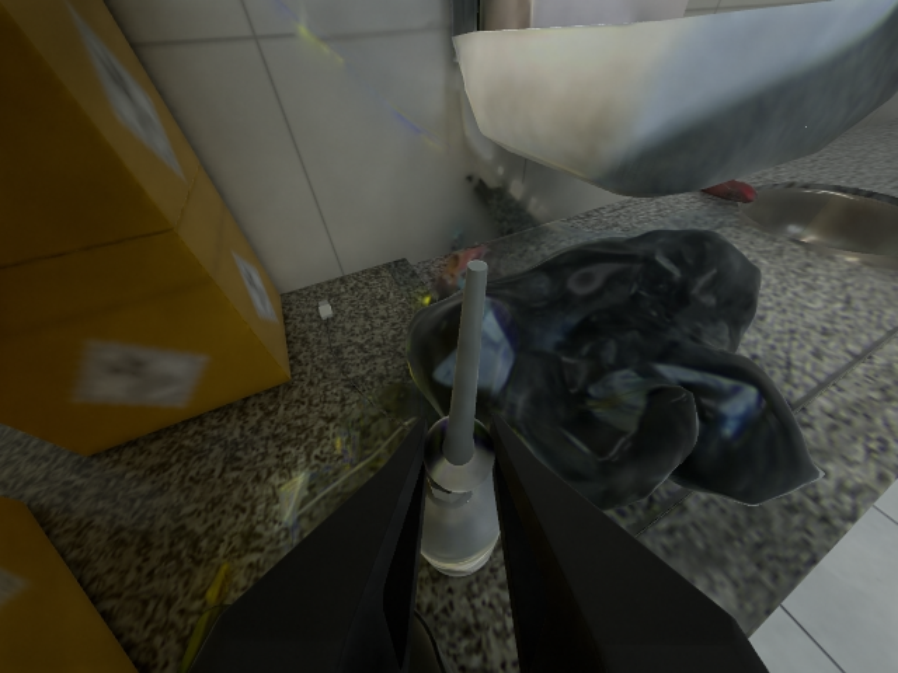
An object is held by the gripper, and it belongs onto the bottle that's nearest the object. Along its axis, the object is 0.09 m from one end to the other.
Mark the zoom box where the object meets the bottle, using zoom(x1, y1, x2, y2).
zoom(340, 310, 560, 530)
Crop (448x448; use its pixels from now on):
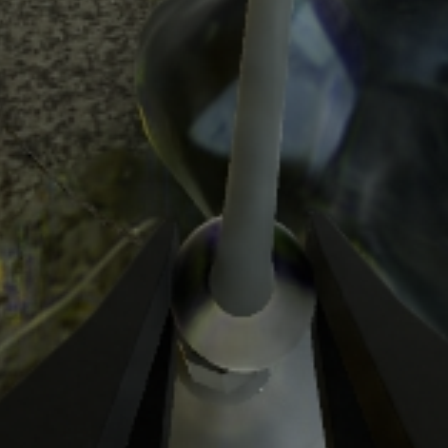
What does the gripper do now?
Tilt the object's top 14° away from the viewer, pivoting on its lower end. Move the object 5.1 mm to the left. Then slide it straight on.
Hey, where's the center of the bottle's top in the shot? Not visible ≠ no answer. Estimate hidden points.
(220, 322)
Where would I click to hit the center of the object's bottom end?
(243, 299)
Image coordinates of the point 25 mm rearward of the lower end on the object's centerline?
(242, 280)
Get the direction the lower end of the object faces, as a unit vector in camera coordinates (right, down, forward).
[0.04, 0.49, 0.87]
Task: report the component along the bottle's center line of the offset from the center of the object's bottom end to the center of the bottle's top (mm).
11.5
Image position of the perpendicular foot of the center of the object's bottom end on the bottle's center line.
(217, 302)
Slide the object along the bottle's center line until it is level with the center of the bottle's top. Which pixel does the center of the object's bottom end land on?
(244, 320)
